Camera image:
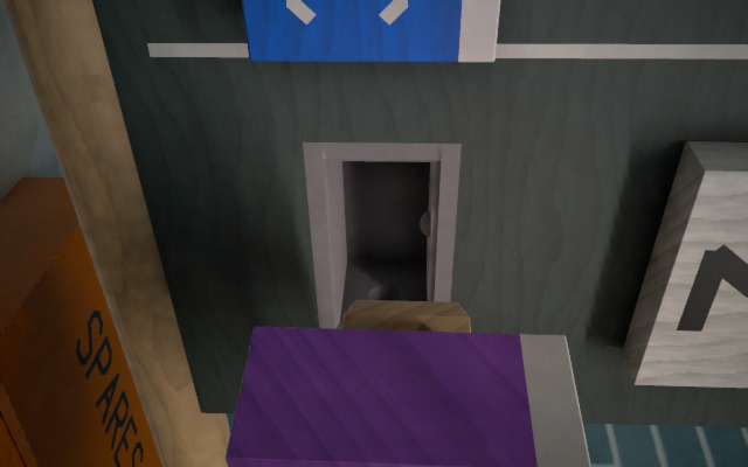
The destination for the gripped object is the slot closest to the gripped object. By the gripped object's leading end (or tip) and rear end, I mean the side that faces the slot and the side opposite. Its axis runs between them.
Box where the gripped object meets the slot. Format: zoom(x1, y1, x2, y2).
zoom(90, 37, 520, 467)
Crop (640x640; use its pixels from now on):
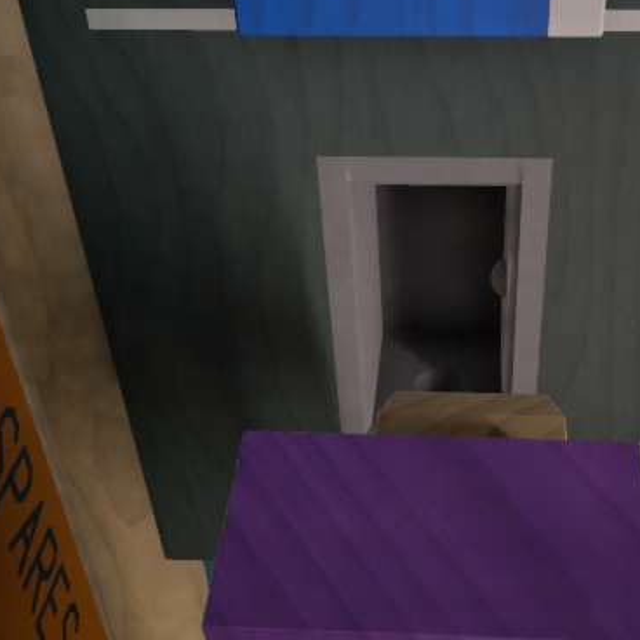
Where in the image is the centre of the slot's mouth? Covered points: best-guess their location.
(435, 320)
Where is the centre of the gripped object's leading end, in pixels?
(468, 499)
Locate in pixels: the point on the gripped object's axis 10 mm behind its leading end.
(466, 579)
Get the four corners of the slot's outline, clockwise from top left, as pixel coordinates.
(351, 184), (518, 186), (506, 434), (367, 430)
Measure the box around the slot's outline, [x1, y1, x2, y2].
[351, 184, 518, 434]
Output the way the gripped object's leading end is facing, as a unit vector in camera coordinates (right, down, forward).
[0.05, -0.69, 0.72]
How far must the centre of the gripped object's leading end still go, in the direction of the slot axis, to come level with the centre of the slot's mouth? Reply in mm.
29 mm
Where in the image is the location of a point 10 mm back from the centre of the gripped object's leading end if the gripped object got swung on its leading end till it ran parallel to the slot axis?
(466, 573)
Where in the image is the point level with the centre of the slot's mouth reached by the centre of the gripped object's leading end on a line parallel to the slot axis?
(470, 335)
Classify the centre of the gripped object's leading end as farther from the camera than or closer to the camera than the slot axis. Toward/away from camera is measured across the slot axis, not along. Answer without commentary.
farther
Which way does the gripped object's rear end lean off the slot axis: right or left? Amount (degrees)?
0°
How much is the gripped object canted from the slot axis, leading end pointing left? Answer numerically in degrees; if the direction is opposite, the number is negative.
0
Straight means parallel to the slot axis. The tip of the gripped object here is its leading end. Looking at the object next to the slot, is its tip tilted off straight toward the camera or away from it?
Its tip is tilted off toward the camera.
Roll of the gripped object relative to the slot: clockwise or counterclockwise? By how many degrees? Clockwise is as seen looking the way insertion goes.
0°
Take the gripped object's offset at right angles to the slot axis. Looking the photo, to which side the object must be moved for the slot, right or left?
Left
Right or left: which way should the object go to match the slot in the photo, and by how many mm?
Left, 5 mm
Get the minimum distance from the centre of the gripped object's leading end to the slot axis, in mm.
5
